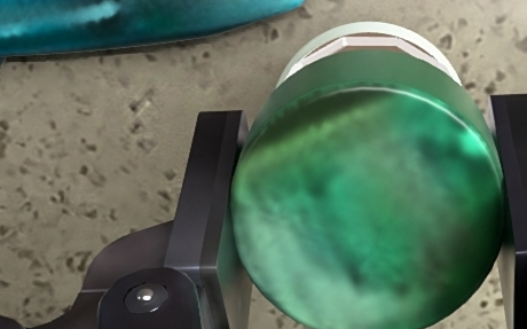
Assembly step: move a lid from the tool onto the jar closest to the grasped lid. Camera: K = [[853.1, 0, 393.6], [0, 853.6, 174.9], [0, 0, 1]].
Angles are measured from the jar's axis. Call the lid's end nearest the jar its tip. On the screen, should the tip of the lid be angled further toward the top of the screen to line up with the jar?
No
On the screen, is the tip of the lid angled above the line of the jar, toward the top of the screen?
Yes
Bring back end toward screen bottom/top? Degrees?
Toward screen top, 14°
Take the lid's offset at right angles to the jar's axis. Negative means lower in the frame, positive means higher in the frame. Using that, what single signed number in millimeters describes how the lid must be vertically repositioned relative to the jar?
+5 mm
